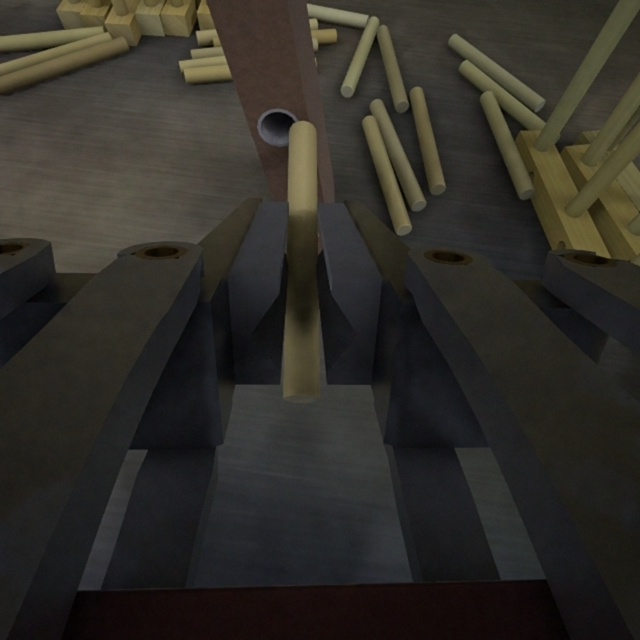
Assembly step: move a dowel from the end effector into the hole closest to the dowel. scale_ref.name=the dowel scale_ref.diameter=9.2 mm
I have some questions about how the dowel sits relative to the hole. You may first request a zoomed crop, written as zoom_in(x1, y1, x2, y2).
zoom_in(210, 60, 370, 220)
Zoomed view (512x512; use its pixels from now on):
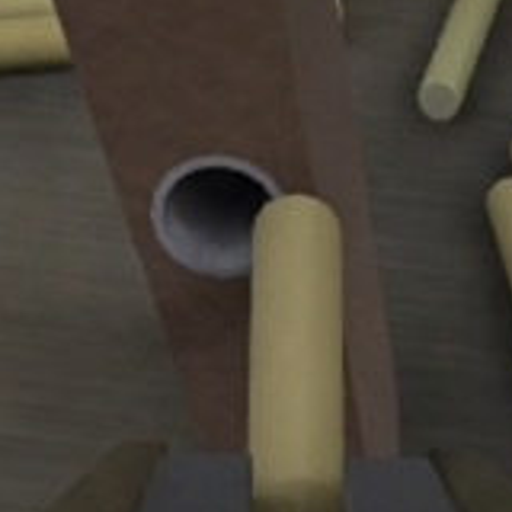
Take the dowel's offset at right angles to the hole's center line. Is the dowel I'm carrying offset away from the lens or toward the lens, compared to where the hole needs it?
It's offset toward the lens.
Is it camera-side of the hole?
Yes.
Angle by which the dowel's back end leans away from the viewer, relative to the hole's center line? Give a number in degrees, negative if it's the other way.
4
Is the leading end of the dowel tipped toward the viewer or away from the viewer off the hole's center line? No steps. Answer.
toward
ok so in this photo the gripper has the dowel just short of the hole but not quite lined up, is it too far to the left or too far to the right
too far to the right
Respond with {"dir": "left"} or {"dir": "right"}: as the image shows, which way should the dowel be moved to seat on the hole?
{"dir": "left"}
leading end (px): (297, 228)
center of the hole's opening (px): (221, 219)
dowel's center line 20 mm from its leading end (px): (296, 372)
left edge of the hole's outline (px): (161, 214)
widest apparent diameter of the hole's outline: 120 px
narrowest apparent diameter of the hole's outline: 101 px
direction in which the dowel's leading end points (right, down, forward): [-0.01, -0.92, 0.40]
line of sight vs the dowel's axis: 42°
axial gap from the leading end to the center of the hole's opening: 2.0 mm
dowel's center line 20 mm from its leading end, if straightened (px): (295, 362)
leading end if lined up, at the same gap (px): (220, 231)
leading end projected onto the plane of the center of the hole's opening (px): (297, 216)
